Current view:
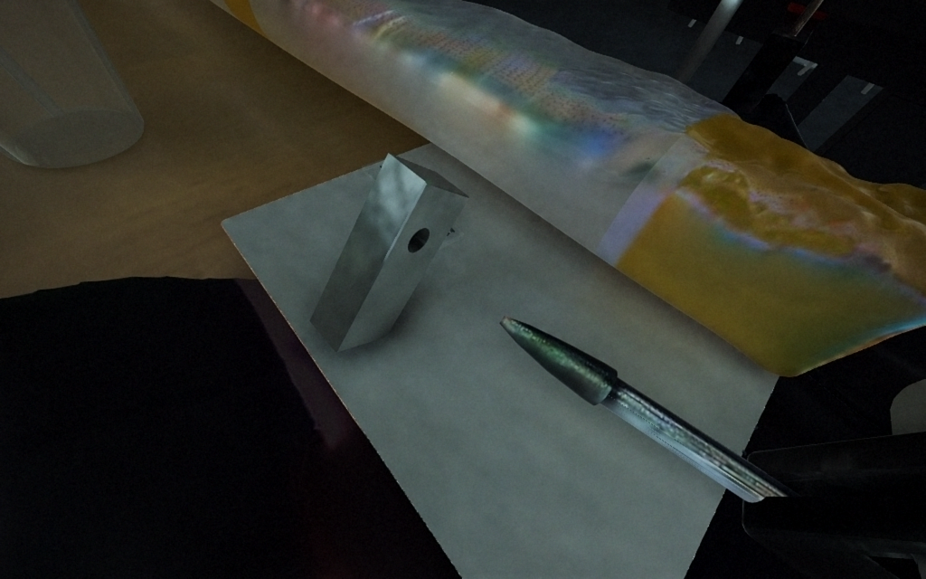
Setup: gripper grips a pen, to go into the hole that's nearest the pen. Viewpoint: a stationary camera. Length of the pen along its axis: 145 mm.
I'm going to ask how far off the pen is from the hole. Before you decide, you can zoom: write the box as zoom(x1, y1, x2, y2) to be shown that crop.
zoom(340, 210, 620, 490)
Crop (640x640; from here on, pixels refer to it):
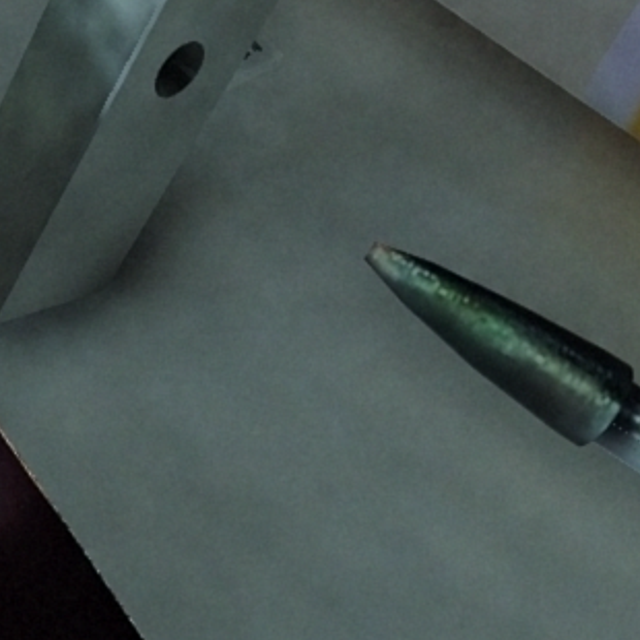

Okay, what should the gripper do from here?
Swing the pen's tail end 8.6° toward the bottom of the picture and 9.3° nearer to the camera, pivoting on its leading end. Shift the pen 1.2 mm toward the top of the picture and 1.5 mm nearer to the camera. Then push it straight in.

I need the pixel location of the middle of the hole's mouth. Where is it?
(179, 70)

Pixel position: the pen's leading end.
(369, 250)

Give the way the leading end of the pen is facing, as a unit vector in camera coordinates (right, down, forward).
[-0.83, -0.53, 0.17]

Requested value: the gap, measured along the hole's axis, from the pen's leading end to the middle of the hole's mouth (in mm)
32.5

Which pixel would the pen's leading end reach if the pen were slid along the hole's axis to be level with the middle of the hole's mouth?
(178, 81)

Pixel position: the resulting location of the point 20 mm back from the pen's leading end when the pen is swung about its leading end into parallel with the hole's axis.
(513, 377)
